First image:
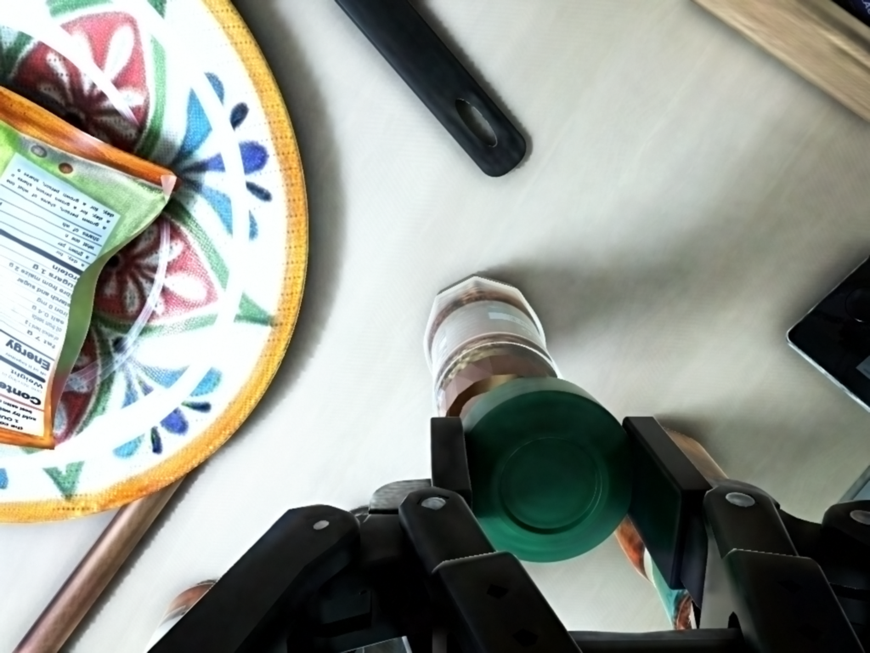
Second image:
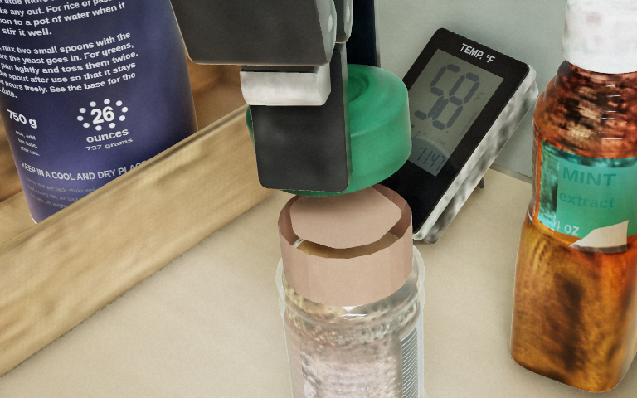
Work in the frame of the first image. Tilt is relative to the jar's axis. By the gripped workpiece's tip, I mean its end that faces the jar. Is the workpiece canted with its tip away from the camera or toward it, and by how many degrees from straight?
Tip away from the camera, 5°

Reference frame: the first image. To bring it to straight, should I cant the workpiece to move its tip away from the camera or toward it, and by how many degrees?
Tip toward the camera, 5°

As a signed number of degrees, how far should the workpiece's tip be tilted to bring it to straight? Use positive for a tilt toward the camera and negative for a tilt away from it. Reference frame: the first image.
+5°

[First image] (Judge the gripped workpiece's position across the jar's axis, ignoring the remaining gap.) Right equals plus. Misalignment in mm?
5.9 mm

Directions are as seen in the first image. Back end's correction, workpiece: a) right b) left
b

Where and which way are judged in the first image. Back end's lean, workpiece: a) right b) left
a

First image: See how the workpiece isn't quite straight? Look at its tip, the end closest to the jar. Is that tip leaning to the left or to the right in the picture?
Left
